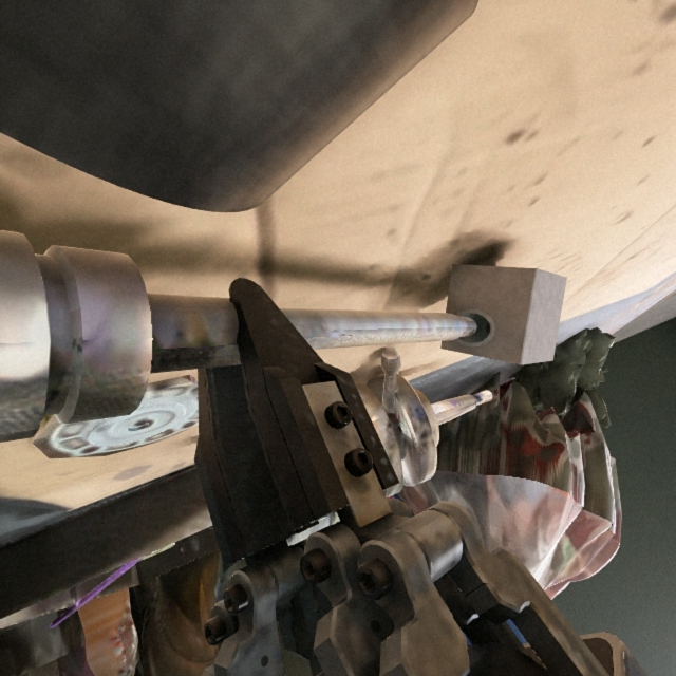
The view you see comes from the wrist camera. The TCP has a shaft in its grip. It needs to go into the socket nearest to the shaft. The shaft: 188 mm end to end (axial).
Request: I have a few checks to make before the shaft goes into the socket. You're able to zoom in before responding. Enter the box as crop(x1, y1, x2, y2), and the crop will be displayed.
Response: crop(360, 270, 490, 400)
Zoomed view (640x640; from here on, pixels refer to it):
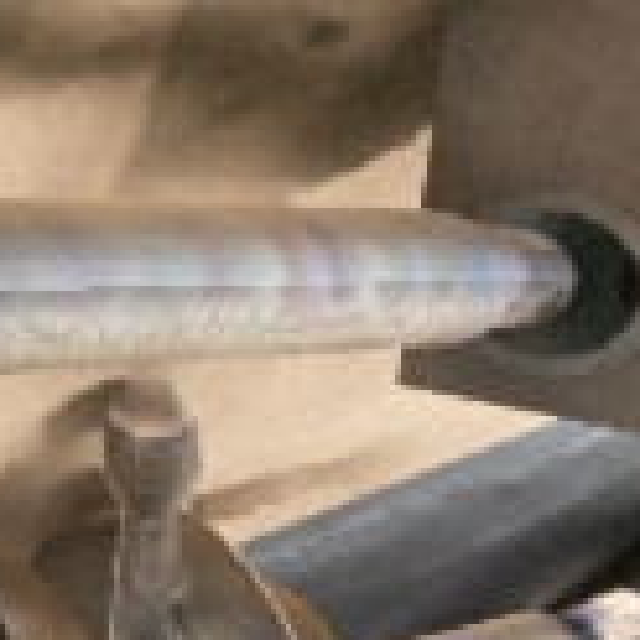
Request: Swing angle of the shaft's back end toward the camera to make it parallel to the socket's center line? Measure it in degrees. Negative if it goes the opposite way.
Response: -1
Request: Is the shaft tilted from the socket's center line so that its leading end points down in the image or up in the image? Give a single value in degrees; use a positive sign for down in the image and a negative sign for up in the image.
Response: -1
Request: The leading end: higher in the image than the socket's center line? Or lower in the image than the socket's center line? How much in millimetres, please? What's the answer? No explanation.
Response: Higher, 0.7 mm
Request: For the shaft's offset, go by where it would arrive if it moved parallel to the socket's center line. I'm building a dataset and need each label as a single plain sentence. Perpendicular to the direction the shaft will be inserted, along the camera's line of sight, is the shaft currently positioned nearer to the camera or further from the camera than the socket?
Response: It is positioned further from the camera.
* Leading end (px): [512, 276]
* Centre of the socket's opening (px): [547, 284]
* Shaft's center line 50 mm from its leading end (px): [210, 284]
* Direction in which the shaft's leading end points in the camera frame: [0.68, -0.03, 0.74]
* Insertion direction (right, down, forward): [0.69, -0.01, 0.73]
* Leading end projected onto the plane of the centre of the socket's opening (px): [530, 276]
